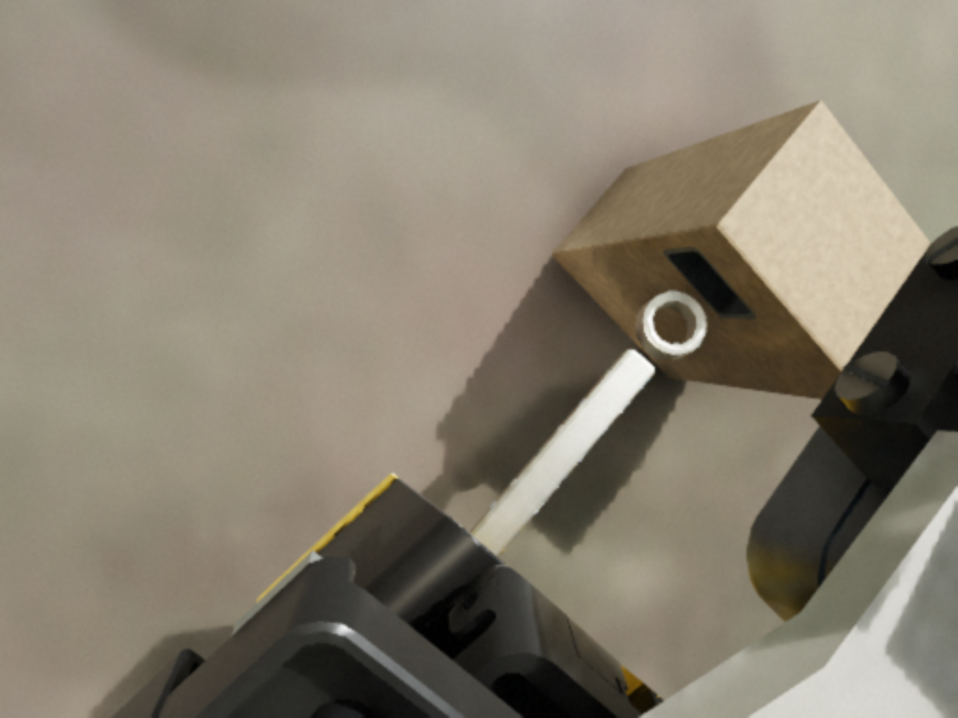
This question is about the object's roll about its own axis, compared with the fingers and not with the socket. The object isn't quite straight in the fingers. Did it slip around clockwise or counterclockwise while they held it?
It slipped around counterclockwise, 19 degrees.

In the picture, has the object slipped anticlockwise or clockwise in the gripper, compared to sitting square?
anticlockwise

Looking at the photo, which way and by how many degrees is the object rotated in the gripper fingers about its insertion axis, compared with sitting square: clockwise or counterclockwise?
counterclockwise, 19°

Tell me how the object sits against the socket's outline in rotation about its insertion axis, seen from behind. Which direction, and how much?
Counterclockwise, 20 degrees

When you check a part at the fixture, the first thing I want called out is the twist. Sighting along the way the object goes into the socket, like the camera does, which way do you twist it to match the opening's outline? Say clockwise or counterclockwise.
clockwise

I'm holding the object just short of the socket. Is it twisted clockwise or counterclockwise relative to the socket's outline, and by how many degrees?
Counterclockwise, 20 degrees.
